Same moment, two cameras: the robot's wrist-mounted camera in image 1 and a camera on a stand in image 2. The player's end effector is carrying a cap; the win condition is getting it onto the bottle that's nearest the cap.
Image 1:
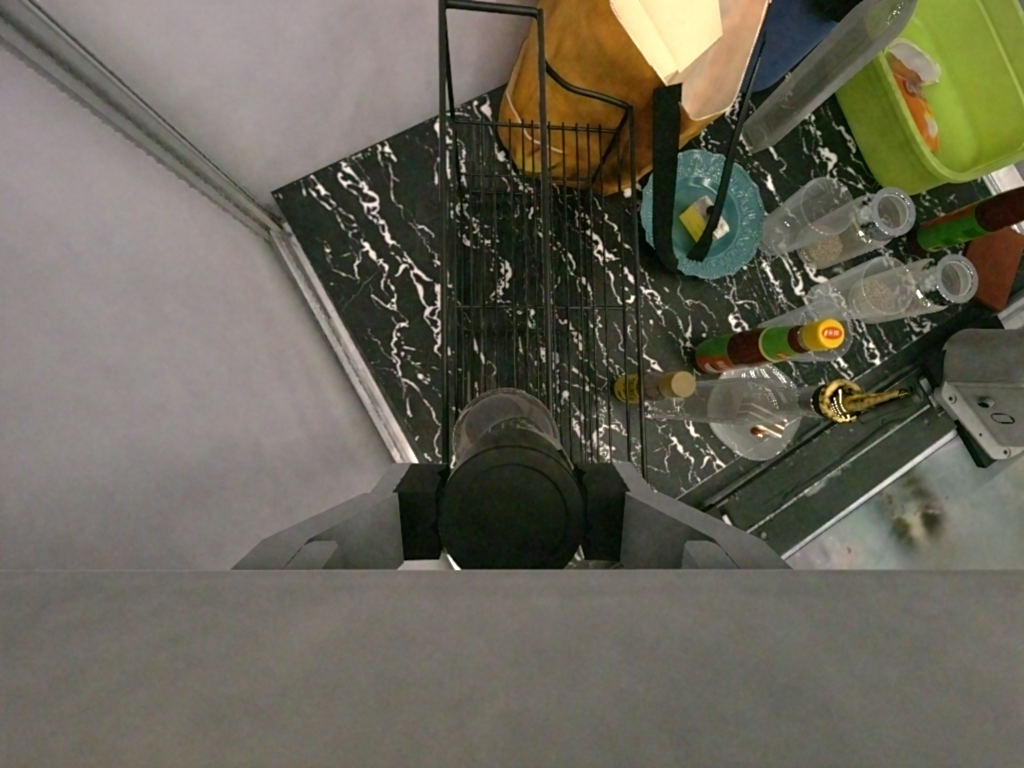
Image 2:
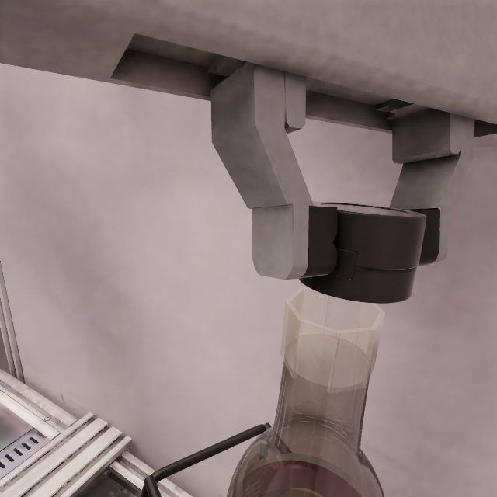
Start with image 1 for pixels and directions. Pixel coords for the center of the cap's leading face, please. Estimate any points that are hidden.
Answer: (512, 482)
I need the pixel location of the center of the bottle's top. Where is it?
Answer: (530, 477)
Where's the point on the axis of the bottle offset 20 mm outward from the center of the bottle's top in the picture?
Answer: (541, 495)
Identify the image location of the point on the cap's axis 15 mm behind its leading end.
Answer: (511, 504)
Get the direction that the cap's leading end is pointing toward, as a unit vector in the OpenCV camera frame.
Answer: [0.01, -0.05, 1.00]
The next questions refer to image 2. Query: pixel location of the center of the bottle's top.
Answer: (334, 306)
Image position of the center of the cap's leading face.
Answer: (352, 284)
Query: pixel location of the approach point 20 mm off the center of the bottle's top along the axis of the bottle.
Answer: (343, 243)
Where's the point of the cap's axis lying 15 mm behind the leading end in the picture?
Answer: (360, 235)
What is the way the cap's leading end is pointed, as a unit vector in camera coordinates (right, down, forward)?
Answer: [-0.08, 0.97, 0.21]
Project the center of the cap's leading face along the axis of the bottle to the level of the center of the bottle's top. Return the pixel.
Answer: (349, 302)
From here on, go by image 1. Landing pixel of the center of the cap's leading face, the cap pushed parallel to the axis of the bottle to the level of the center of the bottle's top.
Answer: (510, 477)
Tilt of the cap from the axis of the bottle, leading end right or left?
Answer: right
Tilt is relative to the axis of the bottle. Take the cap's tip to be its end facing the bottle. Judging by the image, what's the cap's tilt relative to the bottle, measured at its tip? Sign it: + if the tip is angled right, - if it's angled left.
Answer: 6°
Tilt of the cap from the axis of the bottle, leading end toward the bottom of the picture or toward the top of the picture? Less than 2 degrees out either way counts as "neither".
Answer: up
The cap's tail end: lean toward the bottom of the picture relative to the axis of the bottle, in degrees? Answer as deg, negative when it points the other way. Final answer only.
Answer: 6
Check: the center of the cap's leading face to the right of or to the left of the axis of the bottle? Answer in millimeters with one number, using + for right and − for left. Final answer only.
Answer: -6
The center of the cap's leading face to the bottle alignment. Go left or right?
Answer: right
